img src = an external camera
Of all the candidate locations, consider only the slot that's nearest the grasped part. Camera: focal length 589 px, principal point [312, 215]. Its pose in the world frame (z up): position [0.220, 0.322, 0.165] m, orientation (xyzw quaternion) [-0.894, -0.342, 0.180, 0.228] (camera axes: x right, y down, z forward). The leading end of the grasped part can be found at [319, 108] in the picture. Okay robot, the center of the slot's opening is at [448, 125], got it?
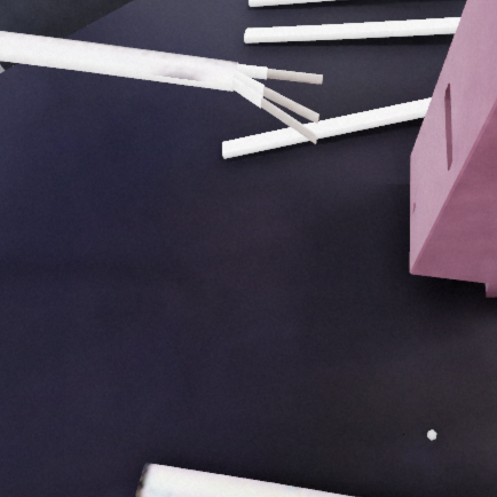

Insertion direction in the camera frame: [0.99, 0.12, 0.02]
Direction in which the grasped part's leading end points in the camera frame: [0.99, 0.11, 0.02]
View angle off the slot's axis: 77°
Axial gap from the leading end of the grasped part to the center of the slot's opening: 31 mm
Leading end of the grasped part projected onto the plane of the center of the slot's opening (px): [460, 126]
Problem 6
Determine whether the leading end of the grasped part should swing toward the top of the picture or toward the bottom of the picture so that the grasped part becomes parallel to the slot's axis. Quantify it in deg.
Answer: 1° down
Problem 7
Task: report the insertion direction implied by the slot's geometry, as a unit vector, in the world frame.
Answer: [0.75, 0.61, -0.24]
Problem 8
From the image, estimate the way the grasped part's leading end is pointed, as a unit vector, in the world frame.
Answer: [0.74, 0.62, -0.24]
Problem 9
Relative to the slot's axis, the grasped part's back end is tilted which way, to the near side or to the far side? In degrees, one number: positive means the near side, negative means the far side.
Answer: 0
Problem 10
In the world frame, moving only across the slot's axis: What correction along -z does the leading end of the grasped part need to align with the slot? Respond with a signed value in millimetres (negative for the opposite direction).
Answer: 8
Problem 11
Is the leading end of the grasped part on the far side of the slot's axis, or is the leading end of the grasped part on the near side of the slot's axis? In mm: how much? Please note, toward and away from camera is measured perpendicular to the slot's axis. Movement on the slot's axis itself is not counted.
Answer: 11 mm to the near side
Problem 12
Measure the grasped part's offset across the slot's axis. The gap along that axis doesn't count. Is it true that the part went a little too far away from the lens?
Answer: No
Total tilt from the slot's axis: 1°
